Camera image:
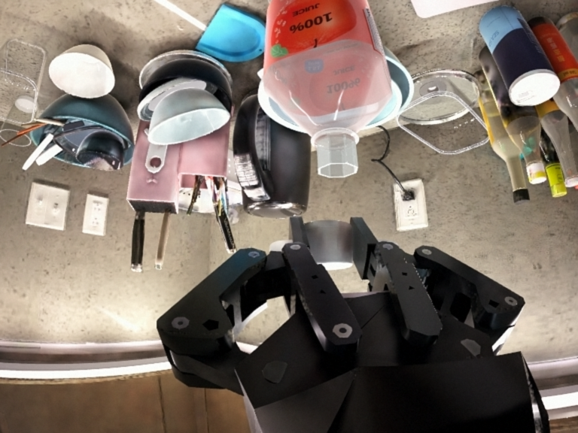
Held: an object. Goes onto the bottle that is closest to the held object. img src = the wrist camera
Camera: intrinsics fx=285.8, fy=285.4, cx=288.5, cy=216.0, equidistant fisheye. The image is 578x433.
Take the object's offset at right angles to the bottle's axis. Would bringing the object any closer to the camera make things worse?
Yes

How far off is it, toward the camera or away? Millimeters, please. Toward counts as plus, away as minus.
+3.1 mm

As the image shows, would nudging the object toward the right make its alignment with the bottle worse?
No

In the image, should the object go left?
No

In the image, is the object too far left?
Yes

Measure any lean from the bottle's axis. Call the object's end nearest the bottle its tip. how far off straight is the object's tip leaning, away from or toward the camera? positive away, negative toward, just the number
+5°

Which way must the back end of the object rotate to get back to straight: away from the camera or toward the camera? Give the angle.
Away from the camera, 5°
